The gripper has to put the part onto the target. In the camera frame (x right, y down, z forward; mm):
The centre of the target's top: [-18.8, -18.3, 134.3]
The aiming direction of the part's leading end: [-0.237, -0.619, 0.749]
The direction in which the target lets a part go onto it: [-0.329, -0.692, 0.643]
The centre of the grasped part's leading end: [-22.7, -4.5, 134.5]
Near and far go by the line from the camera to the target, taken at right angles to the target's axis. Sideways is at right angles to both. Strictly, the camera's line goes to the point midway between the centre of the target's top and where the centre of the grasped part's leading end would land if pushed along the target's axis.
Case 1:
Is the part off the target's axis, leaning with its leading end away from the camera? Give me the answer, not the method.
Yes
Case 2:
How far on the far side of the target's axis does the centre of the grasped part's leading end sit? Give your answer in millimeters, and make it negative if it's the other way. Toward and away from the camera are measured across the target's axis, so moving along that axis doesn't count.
8
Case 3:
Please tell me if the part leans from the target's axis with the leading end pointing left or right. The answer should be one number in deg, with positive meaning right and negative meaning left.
4
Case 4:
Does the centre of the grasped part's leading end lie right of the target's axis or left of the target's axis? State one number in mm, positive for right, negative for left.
-8
